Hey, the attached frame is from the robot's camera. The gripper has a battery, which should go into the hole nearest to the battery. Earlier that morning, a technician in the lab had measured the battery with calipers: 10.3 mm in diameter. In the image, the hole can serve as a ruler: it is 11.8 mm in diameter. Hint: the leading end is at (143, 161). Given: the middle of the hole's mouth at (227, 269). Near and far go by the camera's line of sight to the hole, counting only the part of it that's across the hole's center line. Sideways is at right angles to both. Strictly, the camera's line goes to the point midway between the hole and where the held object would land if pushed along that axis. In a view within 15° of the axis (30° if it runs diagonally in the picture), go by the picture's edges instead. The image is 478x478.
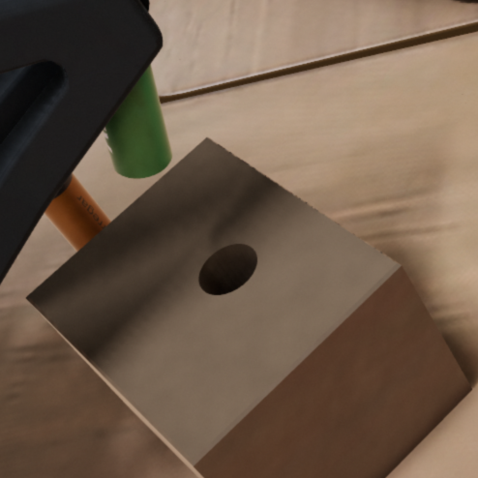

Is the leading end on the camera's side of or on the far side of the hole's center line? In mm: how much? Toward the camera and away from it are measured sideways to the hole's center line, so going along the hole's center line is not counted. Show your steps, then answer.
Leading end at (143, 161), hole at (227, 269)
Gap along the axis ≈ 25.3 mm
Pushed straight in, it lands at (210, 253)
Its miss has a component of 23.1 px away from the camera
Scale that way ≈ 3.54 px/mm
Offset = 23.1 / 3.54 = 6.5 mm
=> Far side, 6.5 mm

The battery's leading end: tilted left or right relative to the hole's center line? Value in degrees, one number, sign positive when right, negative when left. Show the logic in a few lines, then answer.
Leading end at (143, 161)
10 mm back along its center line: (130, 114)
If it were straight, that would be at (113, 121)
The difference has a component of 18.3 px right
At about 6.05 px/mm, that's 18.3 / 6.05 = 3.0 mm
Its rear end leans asin(3.0 / 10) = 17° that way, so its leading end points left
=> -17

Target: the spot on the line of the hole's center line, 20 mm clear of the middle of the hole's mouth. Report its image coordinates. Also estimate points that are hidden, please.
(175, 197)

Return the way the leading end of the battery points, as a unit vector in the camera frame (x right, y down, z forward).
[0.07, 0.73, 0.68]
